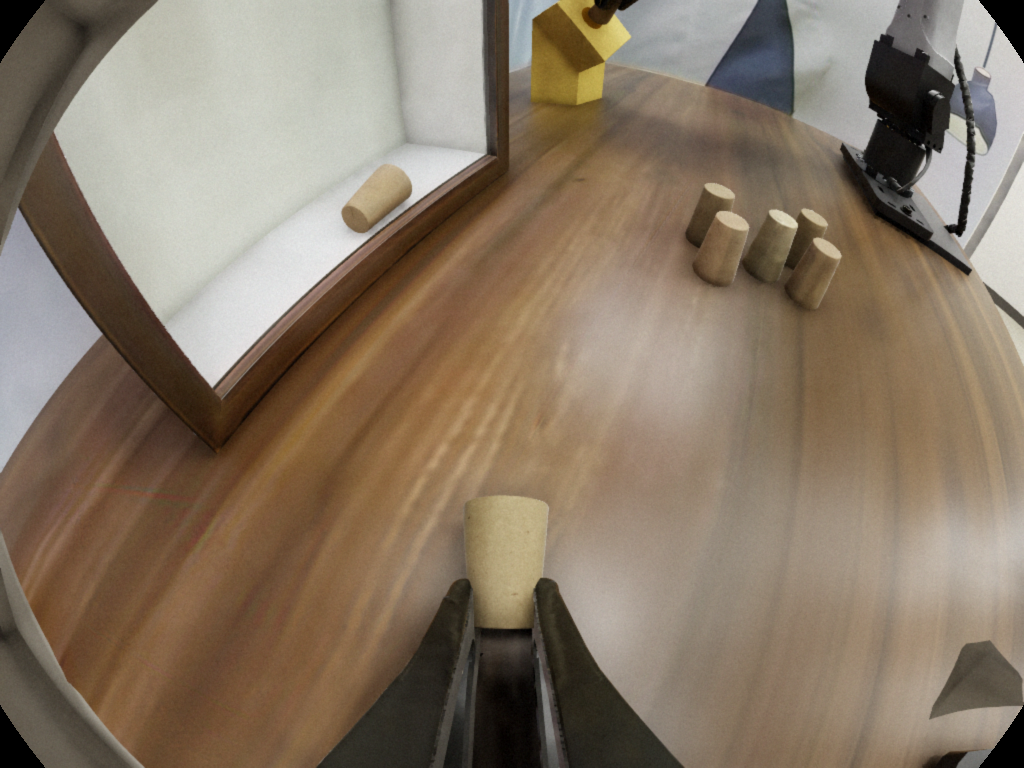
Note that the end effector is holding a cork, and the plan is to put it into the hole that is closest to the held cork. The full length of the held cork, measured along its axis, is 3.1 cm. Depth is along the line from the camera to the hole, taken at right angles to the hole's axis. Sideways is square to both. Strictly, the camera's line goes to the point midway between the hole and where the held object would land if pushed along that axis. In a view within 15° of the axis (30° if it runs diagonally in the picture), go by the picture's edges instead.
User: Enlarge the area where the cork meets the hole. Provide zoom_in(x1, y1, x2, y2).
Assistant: zoom_in(540, 0, 640, 100)
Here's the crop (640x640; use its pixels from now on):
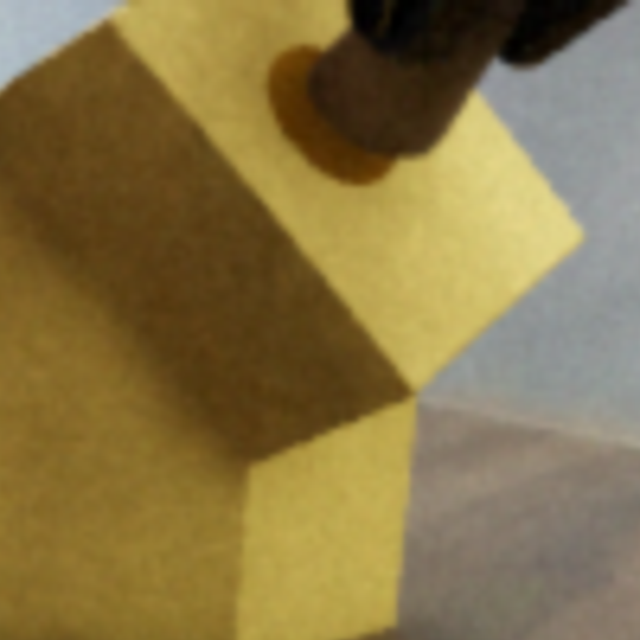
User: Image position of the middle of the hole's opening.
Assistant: (333, 115)
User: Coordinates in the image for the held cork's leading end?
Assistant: (375, 106)
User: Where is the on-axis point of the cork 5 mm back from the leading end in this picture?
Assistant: (390, 86)
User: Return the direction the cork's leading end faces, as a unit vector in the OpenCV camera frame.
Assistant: [-0.26, -0.13, 0.96]
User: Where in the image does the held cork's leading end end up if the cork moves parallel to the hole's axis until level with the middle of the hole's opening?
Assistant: (353, 117)
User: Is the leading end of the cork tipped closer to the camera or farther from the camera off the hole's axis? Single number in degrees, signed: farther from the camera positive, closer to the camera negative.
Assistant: 5
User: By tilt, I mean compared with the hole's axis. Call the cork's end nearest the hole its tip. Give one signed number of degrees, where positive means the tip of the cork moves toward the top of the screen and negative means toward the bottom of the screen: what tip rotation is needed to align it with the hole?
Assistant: 18
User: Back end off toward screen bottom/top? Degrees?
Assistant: Toward screen top, 18°
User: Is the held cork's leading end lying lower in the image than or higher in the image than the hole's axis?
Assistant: lower
